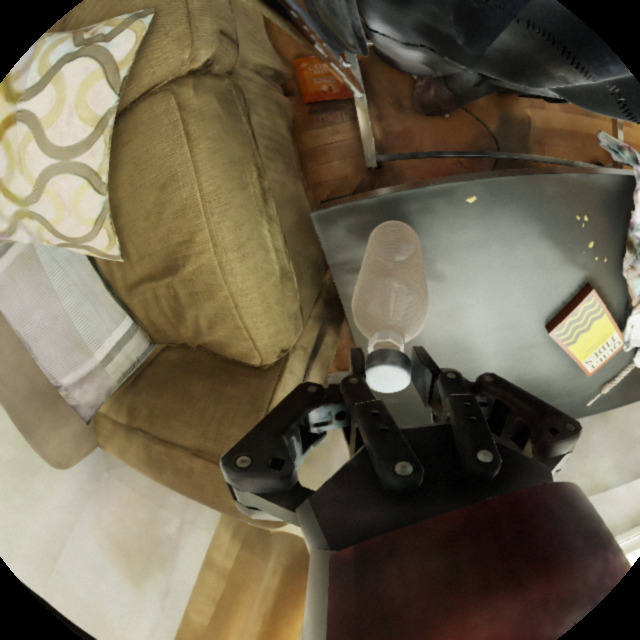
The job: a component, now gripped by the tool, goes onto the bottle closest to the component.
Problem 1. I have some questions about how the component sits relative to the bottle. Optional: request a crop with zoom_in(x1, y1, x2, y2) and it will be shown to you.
zoom_in(330, 300, 430, 400)
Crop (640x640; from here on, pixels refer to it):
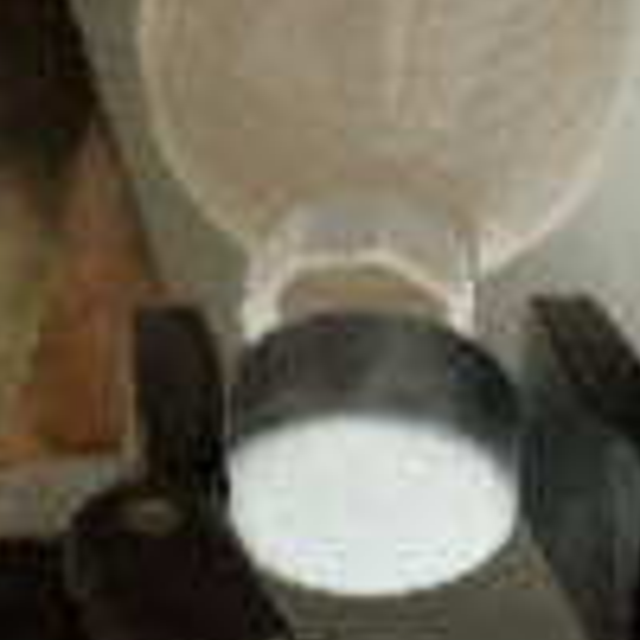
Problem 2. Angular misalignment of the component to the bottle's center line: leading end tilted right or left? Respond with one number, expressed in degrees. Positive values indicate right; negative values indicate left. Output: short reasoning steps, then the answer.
Leading end at x=369, y=408
10 mm back along its center line: x=361, y=489
If it were straight, that would be at x=362, y=483
The difference has a component of 0.4 px left
At about 10.44 px/mm, that's 0.4 / 10.44 = 0.0 mm
Its back end leans asin(0.0 / 10) = 0° that way
Answer: 0
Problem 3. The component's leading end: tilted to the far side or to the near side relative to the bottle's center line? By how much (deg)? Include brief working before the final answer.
If it were straight, the component would be seen about 46° from end-on
It's seen about 51° from end-on
Its back end leans 51 - 46 = 5° to the far side, so its leading end points to the near side
Answer: 5 deg to the near side
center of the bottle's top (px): x=356, y=338
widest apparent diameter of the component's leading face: 301 px
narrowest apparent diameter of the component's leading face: 191 px
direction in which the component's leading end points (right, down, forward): [0.24, -0.67, 0.71]
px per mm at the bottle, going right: 9.6
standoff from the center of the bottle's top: 9.9 mm
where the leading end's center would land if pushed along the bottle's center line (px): x=375, y=339
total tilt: 5 deg
